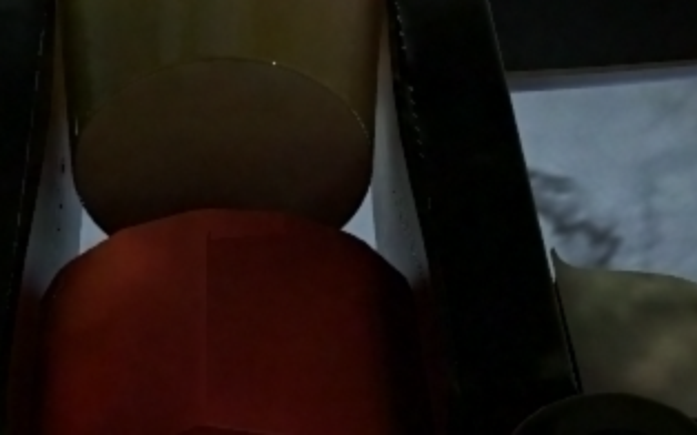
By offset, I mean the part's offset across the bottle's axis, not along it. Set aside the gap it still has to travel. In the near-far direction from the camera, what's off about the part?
It's too far from the camera.
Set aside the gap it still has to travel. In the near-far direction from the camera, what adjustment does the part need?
Move it nearer the camera.
